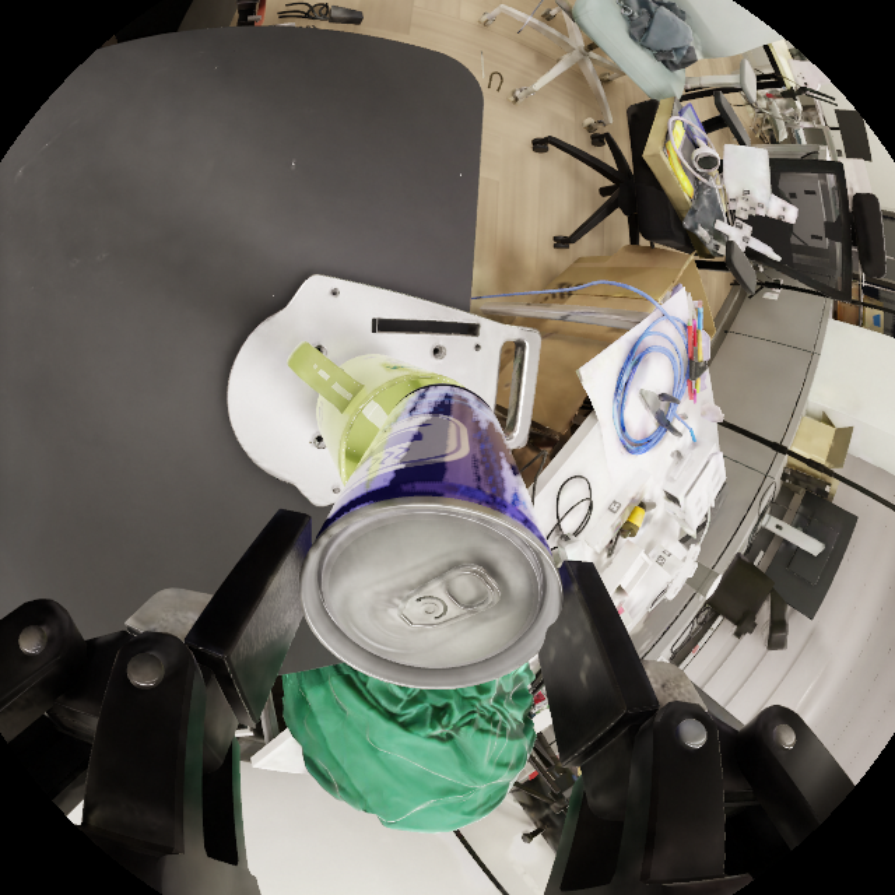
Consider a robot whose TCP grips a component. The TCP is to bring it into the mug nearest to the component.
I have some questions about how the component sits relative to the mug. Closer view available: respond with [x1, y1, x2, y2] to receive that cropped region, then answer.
[270, 260, 770, 760]
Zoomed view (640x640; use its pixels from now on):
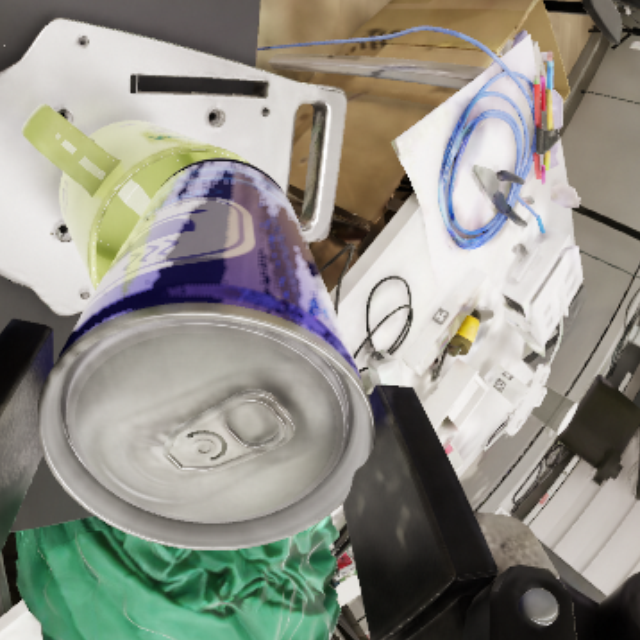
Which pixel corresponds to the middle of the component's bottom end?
[220, 231]
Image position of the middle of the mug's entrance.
[191, 248]
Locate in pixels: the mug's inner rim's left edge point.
[95, 267]
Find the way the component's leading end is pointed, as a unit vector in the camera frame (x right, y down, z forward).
[0.01, -0.34, 0.94]
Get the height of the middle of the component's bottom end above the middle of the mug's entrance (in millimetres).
27.5 mm
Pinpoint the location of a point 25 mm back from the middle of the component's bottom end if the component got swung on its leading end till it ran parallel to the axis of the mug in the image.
[256, 258]
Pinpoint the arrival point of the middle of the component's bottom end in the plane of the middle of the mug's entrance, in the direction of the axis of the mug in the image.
[190, 209]
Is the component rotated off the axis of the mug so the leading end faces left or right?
Right
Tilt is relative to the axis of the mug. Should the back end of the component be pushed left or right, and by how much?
Right, 27°
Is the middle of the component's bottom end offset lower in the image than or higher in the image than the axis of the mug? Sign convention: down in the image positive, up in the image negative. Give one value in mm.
-17.3
